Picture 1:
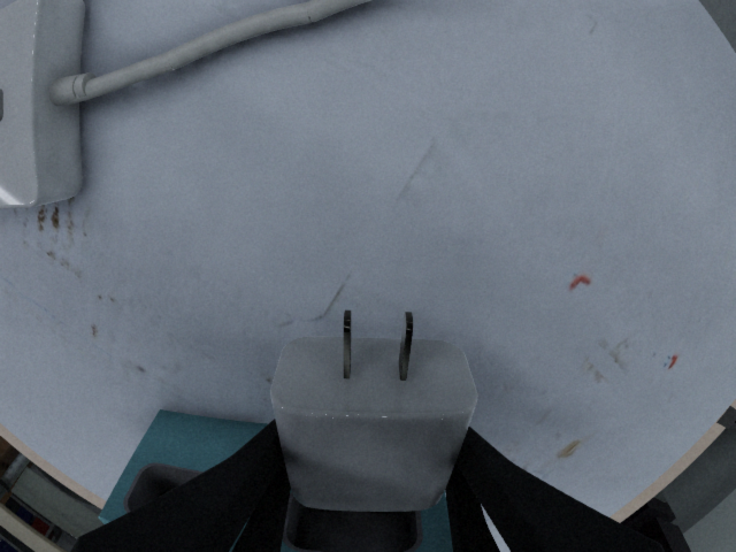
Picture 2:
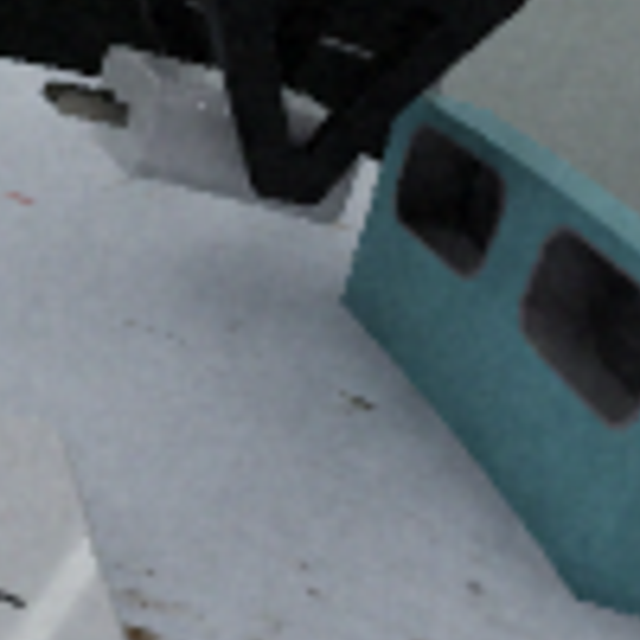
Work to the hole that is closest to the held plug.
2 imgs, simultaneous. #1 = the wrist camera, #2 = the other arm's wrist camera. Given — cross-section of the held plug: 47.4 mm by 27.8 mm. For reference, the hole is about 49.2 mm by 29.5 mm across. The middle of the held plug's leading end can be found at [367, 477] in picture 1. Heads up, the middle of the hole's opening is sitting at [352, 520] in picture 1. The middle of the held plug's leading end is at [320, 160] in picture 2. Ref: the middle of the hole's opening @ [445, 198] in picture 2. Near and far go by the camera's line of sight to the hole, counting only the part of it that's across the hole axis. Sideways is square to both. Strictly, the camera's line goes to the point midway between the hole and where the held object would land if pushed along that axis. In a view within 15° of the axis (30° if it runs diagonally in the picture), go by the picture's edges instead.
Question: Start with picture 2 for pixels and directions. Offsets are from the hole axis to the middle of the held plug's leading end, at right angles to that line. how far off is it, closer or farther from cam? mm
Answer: farther, 5.3 mm

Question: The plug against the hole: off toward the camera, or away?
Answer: away

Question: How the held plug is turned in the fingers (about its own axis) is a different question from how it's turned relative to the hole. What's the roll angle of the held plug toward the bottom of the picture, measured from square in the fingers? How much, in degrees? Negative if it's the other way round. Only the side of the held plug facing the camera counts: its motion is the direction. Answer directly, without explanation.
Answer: 0

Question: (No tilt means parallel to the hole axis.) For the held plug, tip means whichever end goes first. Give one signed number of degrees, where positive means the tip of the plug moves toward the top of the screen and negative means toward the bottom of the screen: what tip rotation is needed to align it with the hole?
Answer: 4

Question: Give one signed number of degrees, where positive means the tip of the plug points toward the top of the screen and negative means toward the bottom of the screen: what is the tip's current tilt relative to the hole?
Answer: -4

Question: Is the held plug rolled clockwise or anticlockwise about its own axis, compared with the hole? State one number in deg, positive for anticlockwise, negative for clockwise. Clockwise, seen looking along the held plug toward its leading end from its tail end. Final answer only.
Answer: 1

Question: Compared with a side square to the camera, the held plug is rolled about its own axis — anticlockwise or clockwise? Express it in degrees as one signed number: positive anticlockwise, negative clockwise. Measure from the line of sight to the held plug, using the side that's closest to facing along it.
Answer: -11
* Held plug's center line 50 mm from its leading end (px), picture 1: [375, 366]
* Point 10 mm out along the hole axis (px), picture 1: [351, 507]
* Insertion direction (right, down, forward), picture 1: [-0.01, 0.92, 0.40]
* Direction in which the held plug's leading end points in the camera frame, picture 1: [-0.04, 0.88, 0.46]
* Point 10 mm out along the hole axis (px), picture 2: [408, 187]
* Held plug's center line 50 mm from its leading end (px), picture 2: [113, 106]
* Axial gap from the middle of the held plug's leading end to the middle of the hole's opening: 30.8 mm
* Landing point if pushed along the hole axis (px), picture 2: [436, 190]
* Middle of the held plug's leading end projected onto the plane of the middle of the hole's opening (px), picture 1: [366, 520]
